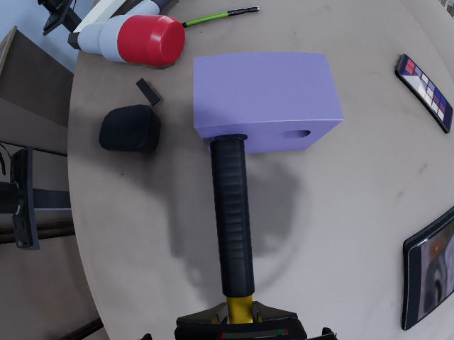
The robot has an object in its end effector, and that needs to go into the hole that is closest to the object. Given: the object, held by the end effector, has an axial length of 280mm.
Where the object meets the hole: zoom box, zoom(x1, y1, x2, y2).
zoom(150, 120, 300, 270)
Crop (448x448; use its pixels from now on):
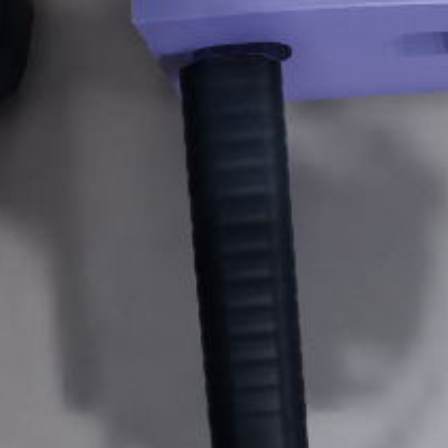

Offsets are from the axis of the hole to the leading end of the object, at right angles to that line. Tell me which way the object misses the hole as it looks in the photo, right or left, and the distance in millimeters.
Left, 3.4 millimeters

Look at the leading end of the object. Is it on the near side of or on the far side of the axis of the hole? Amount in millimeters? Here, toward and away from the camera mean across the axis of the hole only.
3.1 mm to the near side

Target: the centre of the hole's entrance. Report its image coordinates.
(240, 56)

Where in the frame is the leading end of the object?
(229, 63)

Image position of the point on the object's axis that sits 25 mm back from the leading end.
(236, 150)

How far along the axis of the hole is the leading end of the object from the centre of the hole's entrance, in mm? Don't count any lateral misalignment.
2.7 mm

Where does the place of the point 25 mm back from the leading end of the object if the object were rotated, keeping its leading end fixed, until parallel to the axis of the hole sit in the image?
(235, 149)

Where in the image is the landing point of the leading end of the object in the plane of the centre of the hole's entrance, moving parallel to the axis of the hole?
(228, 53)
